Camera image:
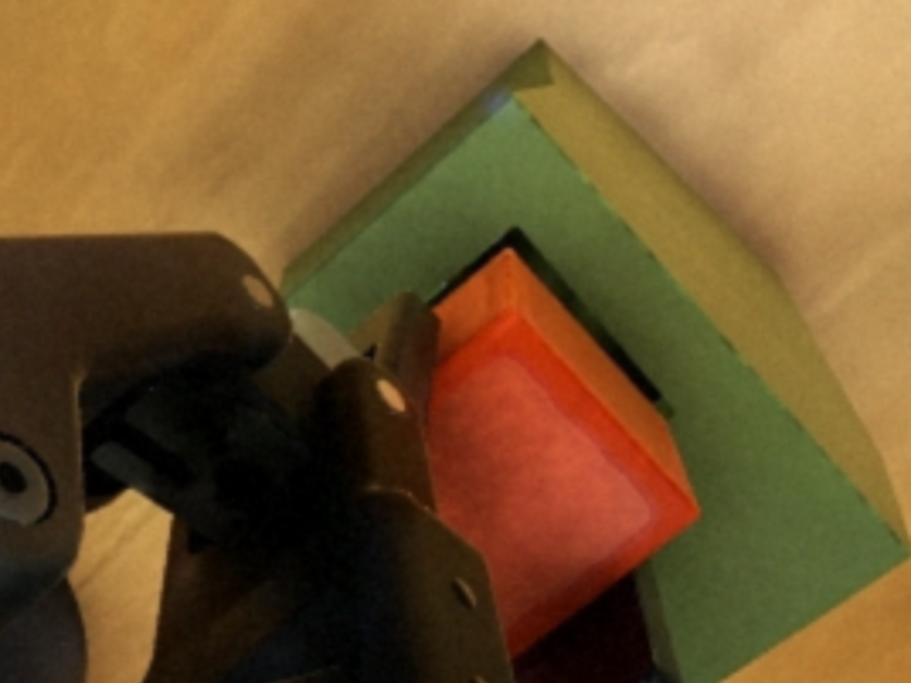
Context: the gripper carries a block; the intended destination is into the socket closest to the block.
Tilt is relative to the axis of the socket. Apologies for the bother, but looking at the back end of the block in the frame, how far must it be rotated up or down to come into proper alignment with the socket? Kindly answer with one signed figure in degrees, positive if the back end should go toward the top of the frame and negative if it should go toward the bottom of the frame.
+5°

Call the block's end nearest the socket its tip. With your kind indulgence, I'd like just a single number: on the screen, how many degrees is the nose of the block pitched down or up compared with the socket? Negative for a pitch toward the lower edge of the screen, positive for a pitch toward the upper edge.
+5°

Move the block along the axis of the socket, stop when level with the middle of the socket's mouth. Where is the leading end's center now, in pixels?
(507, 390)

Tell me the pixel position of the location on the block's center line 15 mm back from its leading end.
(496, 453)

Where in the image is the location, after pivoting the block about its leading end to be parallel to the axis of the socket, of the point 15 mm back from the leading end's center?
(470, 443)

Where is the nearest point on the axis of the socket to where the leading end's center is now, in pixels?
(490, 409)

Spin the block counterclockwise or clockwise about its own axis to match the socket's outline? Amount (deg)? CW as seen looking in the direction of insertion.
1 degree counterclockwise

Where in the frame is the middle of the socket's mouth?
(504, 390)

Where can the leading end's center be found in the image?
(494, 409)

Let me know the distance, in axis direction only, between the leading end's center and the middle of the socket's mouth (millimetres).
9.7

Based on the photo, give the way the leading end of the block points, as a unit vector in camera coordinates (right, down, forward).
[0.04, -0.16, 0.99]

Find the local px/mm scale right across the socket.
6.0

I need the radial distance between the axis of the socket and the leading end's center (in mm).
0.5
